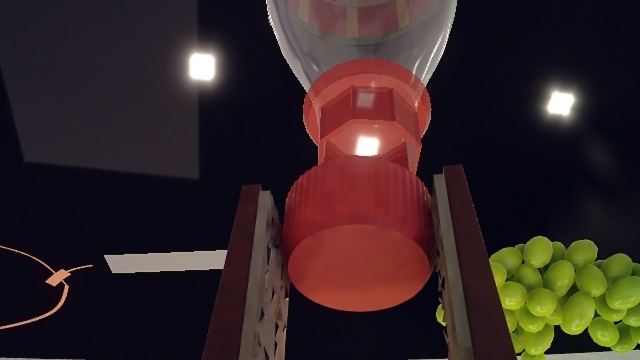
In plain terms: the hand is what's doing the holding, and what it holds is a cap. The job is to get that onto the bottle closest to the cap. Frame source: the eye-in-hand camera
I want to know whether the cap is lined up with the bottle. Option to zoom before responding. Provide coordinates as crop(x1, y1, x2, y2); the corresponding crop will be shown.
crop(200, 0, 510, 310)
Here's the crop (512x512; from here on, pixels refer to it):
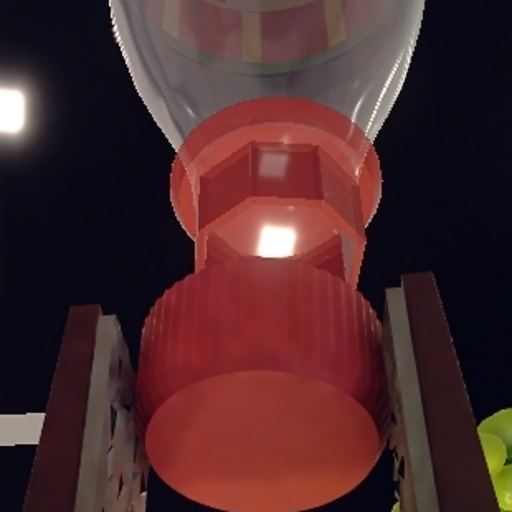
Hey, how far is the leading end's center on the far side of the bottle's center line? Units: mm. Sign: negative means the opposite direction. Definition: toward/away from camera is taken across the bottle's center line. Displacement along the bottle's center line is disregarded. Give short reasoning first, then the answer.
Leading end at [261, 346], bottle at [278, 262]
Gap along the axis ≈ 19.4 mm
Pushed straight on, it lands at [259, 244]
Its miss has a component of 18.7 px to the near side
Scale that way ≈ 5.32 px/mm
Offset = 18.7 / 5.32 = 3.5 mm
So: -3.5
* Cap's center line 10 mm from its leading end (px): [261, 407]
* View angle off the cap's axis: 47°
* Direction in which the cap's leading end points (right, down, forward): [0.04, -0.70, 0.71]
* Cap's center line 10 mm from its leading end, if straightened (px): [263, 407]
